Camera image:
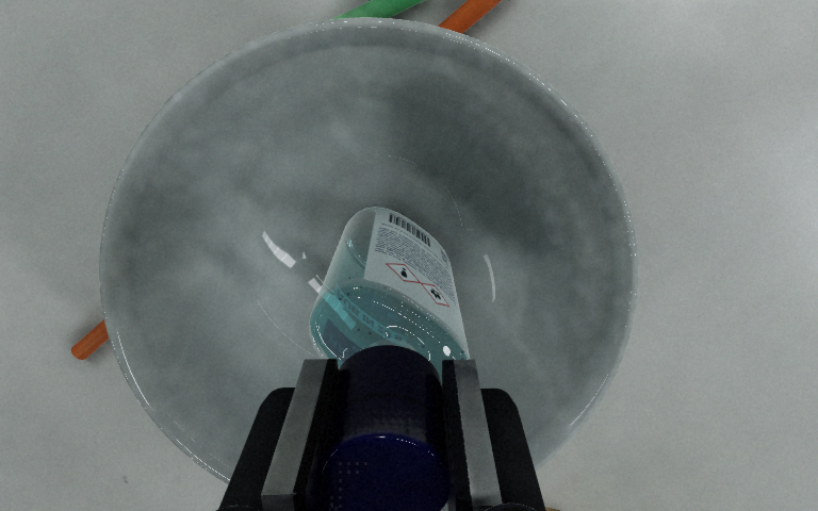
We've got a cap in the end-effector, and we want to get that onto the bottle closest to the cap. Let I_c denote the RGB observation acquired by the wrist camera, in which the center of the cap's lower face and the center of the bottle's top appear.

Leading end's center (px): (387, 388)

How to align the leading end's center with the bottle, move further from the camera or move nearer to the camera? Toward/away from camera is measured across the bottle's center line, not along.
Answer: Further

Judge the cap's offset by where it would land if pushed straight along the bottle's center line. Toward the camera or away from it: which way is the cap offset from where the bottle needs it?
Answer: Toward
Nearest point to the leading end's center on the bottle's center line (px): (388, 416)
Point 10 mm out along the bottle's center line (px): (390, 384)
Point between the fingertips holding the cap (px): (388, 399)
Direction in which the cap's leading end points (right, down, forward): [-0.01, -0.44, 0.90]

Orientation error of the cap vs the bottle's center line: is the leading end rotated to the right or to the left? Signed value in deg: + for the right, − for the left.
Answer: -1
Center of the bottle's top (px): (391, 363)

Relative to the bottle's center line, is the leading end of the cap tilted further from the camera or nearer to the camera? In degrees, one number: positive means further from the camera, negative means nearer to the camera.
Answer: -6

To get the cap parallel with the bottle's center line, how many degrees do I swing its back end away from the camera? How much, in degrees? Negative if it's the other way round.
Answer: -6

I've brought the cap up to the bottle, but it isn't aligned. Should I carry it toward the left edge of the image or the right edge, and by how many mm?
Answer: The right edge, 0.6 mm

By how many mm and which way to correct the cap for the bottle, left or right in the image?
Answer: 0.6 mm right
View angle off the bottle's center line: 31°
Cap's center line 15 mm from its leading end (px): (385, 439)
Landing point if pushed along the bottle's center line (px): (390, 338)
